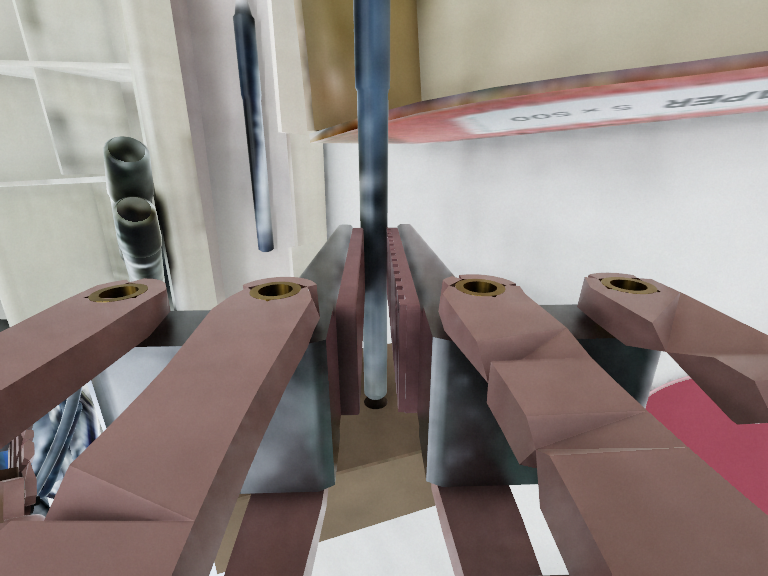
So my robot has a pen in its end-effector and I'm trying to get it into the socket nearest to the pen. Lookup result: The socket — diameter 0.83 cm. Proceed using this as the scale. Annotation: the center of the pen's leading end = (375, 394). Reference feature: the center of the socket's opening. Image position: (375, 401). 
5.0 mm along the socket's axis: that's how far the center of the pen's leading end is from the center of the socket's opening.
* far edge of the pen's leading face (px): (375, 386)
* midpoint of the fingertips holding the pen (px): (375, 262)
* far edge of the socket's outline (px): (375, 394)
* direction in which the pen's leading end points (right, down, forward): [0.00, 0.91, 0.42]
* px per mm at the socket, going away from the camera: 1.7
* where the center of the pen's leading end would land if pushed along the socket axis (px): (375, 406)
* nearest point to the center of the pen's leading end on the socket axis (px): (375, 389)
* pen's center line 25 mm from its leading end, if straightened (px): (375, 328)

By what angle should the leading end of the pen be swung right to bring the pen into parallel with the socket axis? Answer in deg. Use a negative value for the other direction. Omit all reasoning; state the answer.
-0.6

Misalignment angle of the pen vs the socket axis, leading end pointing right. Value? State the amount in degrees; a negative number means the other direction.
0.6

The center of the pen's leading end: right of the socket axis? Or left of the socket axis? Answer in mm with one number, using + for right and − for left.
0.0

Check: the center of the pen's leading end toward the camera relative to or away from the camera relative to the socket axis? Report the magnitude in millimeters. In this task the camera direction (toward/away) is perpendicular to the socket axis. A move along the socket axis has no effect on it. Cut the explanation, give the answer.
2.5 mm toward

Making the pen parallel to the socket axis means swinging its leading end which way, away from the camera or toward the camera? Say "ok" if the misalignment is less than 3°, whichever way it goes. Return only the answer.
toward

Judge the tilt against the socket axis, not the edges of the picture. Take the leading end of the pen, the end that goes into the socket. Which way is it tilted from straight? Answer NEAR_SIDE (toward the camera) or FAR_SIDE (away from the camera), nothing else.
FAR_SIDE
